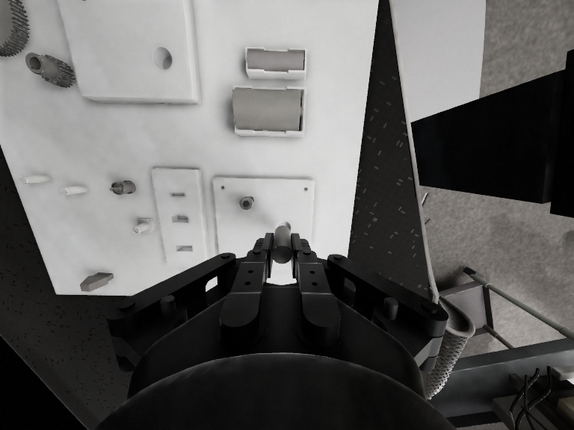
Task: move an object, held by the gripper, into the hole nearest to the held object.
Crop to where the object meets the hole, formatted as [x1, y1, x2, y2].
[230, 190, 330, 290]
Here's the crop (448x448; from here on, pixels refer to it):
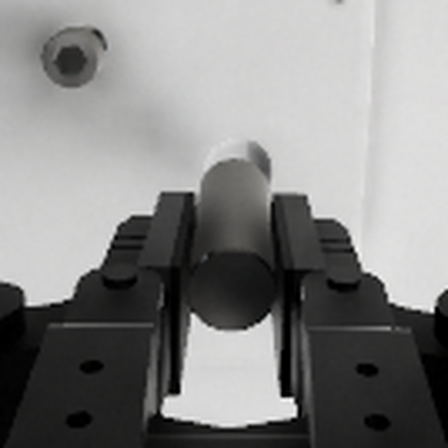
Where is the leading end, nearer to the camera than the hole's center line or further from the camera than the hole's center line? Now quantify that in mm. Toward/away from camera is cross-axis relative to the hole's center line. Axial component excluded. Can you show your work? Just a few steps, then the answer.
Leading end at (234, 190), hole at (238, 170)
Gap along the axis ≈ 20.5 mm
Pushed straight in, it lands at (236, 162)
Its miss has a component of 8.7 px nearer to the camera
Scale that way ≈ 3.71 px/mm
Offset = 8.7 / 3.71 = 2.3 mm
Answer: nearer, 2.3 mm
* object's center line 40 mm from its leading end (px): (232, 268)
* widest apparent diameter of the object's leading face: 69 px
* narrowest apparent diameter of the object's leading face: 65 px
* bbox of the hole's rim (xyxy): [205, 139, 271, 202]
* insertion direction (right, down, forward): [0.00, -0.27, 0.96]
